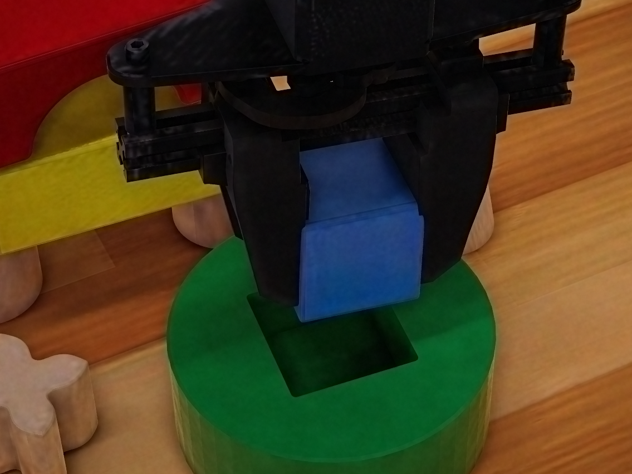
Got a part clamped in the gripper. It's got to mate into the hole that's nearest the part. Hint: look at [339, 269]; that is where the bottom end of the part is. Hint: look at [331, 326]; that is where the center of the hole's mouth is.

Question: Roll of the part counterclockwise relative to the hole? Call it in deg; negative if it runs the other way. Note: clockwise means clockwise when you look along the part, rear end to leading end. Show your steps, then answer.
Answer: Across its leading end, its midline runs from [280, 281] to [397, 257]
Matched to the hole, that would run from [281, 283] to [396, 255]
So it's rolled about 3° clockwise
Final answer: -3
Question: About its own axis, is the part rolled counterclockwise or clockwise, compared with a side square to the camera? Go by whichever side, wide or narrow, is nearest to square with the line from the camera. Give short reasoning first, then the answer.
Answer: Across its leading end, its midline runs from [280, 281] to [397, 257]
Square to the camera, that would run from [278, 267] to [401, 271]
So it's rolled about 19° counterclockwise
Final answer: Counterclockwise
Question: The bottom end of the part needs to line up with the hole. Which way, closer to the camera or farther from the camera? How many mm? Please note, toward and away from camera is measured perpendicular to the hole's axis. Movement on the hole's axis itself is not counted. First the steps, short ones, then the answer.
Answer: Leading end at [339, 269], hole at [331, 326]
Gap along the axis ≈ 14.2 mm
Pushed straight in, it lands at [340, 309]
Its miss has a component of 17.6 px farther from the camera
Scale that way ≈ 3.21 px/mm
Offset = 17.6 / 3.21 = 5.5 mm
Final answer: Closer, 5.5 mm
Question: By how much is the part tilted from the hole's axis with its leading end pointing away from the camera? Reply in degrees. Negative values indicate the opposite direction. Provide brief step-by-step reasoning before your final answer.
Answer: If it were straight, the part would be seen about 42° from end-on
It's seen about 48° from end-on
Its rear end leans 48 - 42 = 6° farther from the camera, so its leading end points closer to the camera
Final answer: -6
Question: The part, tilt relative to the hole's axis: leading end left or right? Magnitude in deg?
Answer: Left, 2°
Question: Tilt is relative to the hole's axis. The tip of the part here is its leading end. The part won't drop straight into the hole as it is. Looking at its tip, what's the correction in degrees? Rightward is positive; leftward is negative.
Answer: +2°
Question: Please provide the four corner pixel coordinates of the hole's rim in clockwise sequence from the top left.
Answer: [245, 295], [366, 260], [419, 359], [292, 398]
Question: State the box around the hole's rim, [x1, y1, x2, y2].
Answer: [245, 260, 419, 398]
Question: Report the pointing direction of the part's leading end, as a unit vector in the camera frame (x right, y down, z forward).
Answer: [-0.02, 0.76, 0.65]
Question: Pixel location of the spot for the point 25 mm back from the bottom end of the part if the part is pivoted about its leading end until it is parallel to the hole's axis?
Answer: [339, 193]
